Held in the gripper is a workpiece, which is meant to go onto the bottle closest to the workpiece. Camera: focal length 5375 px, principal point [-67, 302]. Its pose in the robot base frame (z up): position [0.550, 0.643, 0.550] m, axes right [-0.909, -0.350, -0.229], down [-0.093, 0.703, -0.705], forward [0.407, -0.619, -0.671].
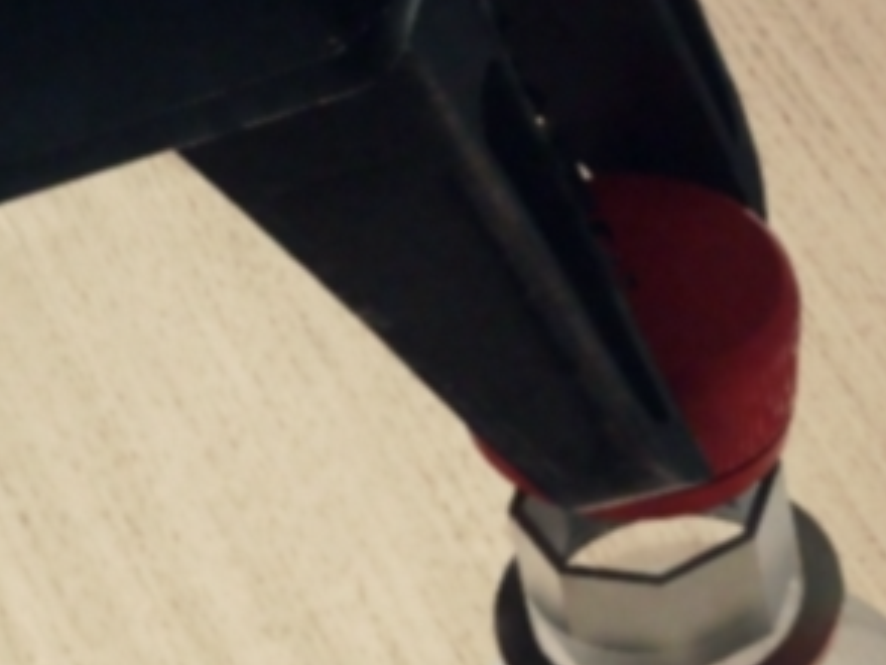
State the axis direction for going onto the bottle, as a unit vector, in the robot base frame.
[0.00, 0.00, -1.00]

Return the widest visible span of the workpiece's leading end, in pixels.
333 px

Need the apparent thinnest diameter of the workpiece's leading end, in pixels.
229 px

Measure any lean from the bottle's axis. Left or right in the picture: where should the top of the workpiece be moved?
Left

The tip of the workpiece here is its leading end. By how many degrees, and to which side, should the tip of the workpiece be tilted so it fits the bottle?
12.1° to the right

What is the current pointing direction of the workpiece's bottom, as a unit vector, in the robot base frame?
[0.19, 0.08, -0.98]

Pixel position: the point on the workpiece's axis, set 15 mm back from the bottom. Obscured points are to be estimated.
[636, 285]

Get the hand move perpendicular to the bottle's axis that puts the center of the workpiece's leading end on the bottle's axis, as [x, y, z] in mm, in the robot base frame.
[-2.5, 5.3, 0.0]

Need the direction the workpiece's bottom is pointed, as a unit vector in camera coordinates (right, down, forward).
[0.02, 0.73, 0.69]

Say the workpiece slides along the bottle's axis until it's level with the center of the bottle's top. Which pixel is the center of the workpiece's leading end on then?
[633, 441]

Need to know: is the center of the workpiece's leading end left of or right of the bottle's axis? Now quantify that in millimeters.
left, 0.1 mm

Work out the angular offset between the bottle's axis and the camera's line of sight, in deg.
44.0 degrees

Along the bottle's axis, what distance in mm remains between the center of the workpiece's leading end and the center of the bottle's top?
5.1 mm

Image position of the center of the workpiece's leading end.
[625, 403]

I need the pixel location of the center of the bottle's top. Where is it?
[643, 485]

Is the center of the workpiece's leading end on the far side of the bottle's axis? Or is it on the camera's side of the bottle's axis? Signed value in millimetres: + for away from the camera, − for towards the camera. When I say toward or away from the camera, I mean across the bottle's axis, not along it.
5.9

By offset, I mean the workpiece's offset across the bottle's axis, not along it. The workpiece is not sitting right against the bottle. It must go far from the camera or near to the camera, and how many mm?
Near to the camera, by 5.9 mm.

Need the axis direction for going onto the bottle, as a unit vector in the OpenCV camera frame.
[0.23, 0.71, 0.67]

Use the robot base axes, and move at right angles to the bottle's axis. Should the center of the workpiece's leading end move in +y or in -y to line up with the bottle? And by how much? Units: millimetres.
+y, 5.3 mm
